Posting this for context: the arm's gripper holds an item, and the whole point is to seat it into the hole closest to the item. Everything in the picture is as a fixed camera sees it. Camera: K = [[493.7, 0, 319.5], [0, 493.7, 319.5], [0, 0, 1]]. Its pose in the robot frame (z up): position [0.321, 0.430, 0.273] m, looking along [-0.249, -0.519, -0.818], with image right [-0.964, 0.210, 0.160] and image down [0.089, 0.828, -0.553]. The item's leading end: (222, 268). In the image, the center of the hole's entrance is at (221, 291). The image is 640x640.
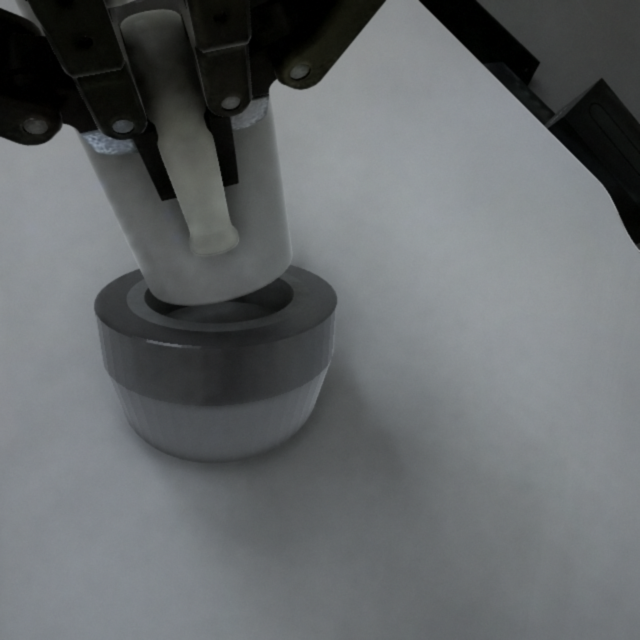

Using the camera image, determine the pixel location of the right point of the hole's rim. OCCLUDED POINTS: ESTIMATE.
(293, 290)

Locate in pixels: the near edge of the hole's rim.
(222, 323)

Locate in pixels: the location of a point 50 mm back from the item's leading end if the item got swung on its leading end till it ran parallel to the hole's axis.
(218, 161)

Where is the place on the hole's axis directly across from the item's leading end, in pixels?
(220, 266)

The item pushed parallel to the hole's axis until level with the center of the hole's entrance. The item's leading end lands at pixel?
(223, 294)

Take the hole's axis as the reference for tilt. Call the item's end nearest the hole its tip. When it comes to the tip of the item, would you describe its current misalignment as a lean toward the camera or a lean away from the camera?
Away

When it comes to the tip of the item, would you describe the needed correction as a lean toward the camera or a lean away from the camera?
Toward

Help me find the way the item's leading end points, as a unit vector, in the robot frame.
[-0.21, 0.45, -0.87]

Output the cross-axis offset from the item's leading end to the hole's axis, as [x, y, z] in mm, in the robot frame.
[0.7, -2.6, -1.6]

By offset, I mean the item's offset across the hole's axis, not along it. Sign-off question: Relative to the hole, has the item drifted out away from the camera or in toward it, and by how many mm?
In toward the camera, 3.0 mm

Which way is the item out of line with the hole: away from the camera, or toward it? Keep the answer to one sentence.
It is out of line toward the camera.

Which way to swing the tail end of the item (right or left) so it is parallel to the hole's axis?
right

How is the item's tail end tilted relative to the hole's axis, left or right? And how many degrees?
left, 13°

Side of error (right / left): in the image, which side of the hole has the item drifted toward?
Right

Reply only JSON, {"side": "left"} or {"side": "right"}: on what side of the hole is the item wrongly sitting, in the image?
{"side": "right"}
